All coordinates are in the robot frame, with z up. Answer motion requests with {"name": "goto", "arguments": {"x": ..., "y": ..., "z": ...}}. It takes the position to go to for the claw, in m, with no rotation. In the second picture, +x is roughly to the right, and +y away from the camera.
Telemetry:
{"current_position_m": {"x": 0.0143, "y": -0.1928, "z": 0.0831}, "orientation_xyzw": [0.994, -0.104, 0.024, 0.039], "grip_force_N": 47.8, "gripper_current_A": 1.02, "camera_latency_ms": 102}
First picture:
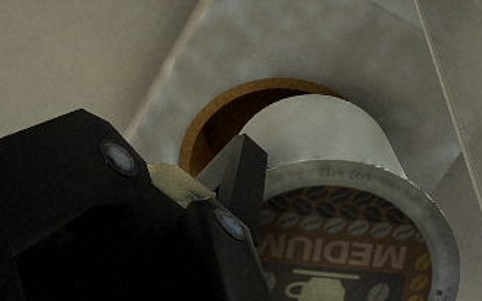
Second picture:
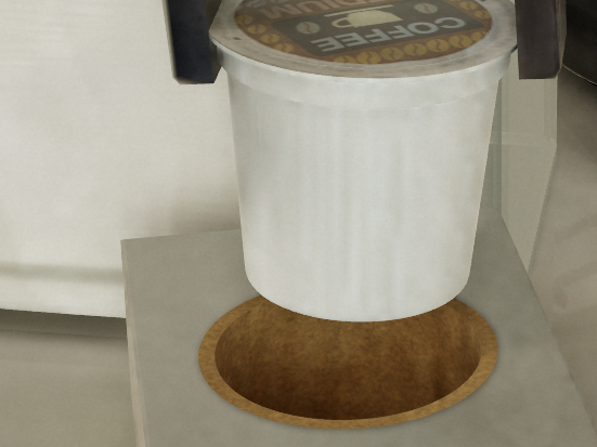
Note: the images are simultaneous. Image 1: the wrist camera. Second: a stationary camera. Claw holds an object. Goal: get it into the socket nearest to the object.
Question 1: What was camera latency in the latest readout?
102 ms
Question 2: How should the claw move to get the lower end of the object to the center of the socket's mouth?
{"name": "goto", "arguments": {"x": 0.0118, "y": -0.2017, "z": 0.0740}}
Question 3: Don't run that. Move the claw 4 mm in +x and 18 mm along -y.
{"name": "goto", "arguments": {"x": 0.0183, "y": -0.2108, "z": 0.0831}}
